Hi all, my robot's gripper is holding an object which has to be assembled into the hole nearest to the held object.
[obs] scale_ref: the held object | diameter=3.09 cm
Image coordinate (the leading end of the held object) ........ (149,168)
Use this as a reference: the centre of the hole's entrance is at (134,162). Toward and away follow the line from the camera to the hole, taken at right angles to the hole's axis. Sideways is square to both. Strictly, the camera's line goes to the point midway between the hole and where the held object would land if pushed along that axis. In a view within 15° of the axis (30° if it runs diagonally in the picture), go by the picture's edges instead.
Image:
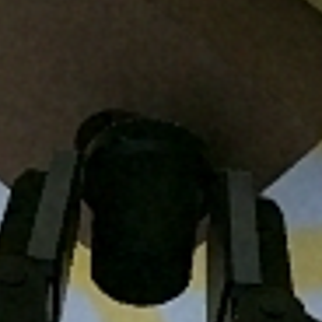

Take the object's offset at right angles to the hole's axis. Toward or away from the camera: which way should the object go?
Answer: Away from the camera
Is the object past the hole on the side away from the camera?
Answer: No
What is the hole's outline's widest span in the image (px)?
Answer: 132
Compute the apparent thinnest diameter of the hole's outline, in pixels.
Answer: 89
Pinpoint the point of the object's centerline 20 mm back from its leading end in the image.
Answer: (143,232)
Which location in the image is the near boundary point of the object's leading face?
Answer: (176,121)
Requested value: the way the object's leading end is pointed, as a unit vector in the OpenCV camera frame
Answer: [0.04, -0.51, 0.86]
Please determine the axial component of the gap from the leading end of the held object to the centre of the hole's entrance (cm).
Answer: 0.95
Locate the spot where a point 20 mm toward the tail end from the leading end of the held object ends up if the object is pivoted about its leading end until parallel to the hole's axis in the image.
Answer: (113,227)
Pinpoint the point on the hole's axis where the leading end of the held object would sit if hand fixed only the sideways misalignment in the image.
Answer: (118,187)
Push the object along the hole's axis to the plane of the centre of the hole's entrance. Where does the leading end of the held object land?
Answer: (165,143)
